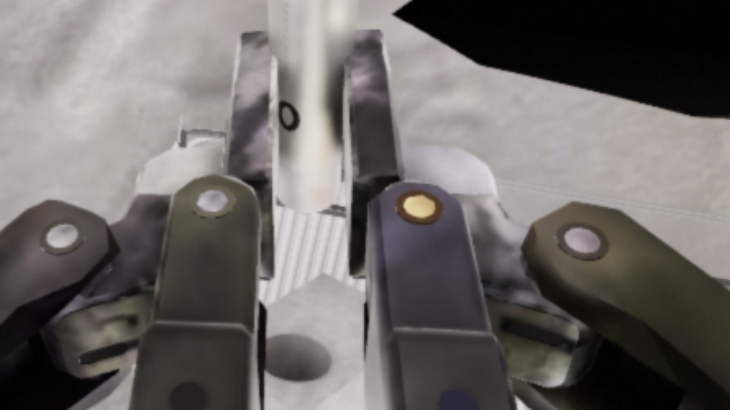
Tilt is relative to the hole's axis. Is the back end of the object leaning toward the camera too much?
Yes

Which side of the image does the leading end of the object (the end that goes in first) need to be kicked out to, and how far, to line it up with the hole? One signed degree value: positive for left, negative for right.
2.7°

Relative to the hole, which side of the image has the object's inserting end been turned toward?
Right
